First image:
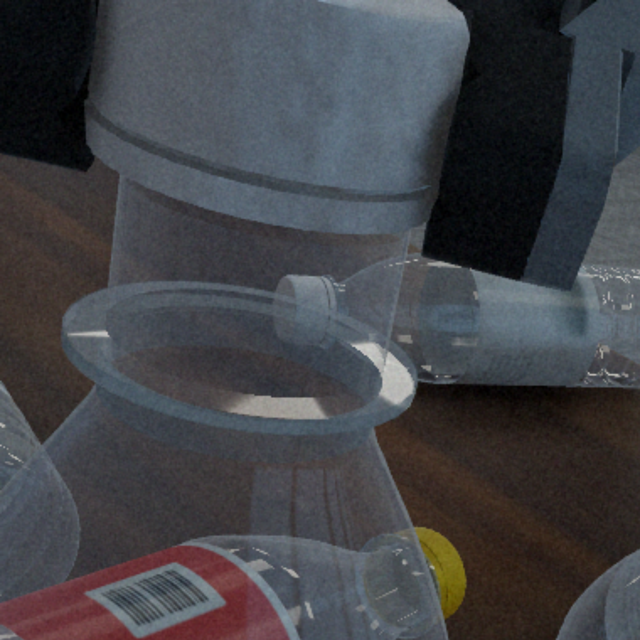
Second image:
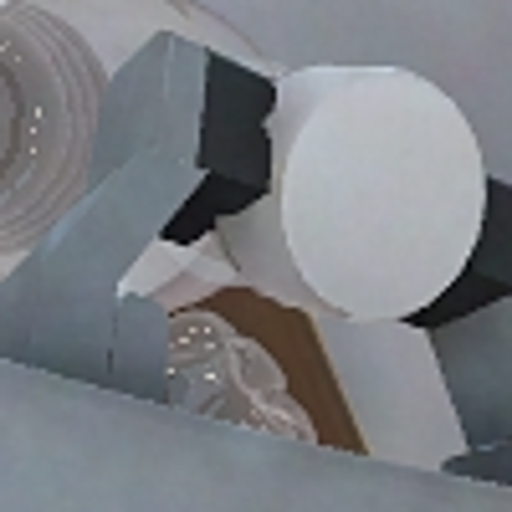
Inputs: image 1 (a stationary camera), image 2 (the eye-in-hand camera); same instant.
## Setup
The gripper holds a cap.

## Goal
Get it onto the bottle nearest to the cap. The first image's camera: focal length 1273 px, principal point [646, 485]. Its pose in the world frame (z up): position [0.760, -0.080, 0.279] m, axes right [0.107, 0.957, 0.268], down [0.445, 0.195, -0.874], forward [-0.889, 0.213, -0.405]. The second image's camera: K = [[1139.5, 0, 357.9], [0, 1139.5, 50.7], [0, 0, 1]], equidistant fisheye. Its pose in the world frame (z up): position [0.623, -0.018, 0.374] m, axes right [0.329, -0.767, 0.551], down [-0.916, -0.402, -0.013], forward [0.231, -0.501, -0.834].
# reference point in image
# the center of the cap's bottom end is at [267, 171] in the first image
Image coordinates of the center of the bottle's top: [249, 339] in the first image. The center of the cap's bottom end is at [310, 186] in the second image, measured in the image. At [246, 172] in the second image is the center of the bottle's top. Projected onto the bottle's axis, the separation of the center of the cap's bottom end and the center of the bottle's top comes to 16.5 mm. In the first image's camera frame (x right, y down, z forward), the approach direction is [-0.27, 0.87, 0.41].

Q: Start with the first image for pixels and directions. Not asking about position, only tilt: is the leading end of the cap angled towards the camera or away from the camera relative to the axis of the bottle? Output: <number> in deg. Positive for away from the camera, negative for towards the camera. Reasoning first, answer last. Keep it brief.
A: If it were straight, the cap would be seen about 75° from end-on
It's seen about 75° from end-on
Its back end leans 75 - 75 = 0°
Final answer: 0
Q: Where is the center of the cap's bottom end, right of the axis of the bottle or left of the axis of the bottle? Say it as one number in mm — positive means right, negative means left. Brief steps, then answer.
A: Leading end at [267, 171], bottle at [249, 339]
Gap along the axis ≈ 16.5 mm
Pushed straight on, it lands at [242, 337]
Its miss has a component of 7.9 px left
Scale that way ≈ 10.81 px/mm
Offset = 7.9 / 10.81 = 0.7 mm
Final answer: -0.7
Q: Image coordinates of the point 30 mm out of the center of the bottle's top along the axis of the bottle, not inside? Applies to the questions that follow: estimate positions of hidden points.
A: [298, 25]
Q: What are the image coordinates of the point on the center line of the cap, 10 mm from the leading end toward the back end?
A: [284, 63]
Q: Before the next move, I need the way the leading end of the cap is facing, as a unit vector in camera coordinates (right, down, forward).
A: [-0.28, 0.87, 0.42]
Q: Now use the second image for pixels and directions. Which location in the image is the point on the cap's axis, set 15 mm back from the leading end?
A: [375, 195]
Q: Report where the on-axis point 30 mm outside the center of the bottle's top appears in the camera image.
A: [364, 192]
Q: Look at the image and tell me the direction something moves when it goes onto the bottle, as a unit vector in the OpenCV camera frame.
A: [-0.55, 0.01, 0.83]
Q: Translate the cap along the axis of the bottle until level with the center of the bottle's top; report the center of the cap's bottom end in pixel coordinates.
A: [250, 176]
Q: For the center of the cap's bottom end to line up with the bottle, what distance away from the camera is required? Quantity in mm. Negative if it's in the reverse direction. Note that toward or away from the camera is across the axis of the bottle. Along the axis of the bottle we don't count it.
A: -0.7
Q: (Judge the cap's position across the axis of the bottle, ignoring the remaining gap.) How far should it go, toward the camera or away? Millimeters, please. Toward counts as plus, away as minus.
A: +0.7 mm
